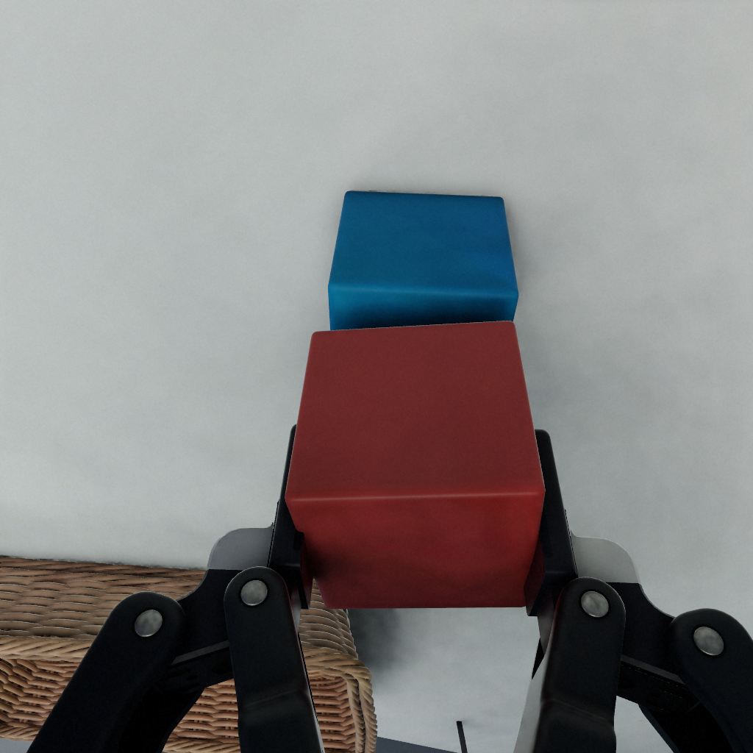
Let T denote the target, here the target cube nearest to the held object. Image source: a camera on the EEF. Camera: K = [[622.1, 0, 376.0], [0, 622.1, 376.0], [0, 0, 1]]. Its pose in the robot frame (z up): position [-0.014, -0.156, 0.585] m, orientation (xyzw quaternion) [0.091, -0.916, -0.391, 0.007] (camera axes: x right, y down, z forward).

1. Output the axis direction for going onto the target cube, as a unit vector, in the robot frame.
[0.00, 0.00, -1.00]
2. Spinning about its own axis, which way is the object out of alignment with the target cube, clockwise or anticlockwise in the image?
It's out anticlockwise.
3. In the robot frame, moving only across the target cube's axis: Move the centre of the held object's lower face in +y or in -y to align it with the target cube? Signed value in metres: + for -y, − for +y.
-0.001
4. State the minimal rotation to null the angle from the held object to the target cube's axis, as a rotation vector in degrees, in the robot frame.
[0, 1, 0]
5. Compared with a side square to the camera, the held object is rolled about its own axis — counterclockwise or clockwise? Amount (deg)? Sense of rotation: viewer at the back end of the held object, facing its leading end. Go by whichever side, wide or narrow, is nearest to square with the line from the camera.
counterclockwise, 3 degrees
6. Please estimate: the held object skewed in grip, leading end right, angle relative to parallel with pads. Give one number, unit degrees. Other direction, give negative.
0
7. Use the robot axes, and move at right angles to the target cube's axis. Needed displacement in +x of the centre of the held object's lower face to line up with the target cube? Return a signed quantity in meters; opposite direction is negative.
0.000
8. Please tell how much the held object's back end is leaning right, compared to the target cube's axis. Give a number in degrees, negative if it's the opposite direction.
1
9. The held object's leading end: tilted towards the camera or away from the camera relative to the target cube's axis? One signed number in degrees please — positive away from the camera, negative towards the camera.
0
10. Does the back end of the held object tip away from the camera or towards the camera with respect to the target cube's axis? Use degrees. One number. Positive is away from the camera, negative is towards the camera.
0
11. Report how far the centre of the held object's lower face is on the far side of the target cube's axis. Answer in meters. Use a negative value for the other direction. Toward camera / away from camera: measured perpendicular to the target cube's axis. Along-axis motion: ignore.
-0.001
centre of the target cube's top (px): [417, 359]
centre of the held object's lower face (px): [417, 392]
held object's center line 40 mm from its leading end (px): [418, 522]
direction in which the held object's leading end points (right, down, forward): [0.04, -0.72, 0.70]
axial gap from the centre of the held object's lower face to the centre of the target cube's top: 0.014 m
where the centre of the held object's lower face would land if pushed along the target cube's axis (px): [417, 357]
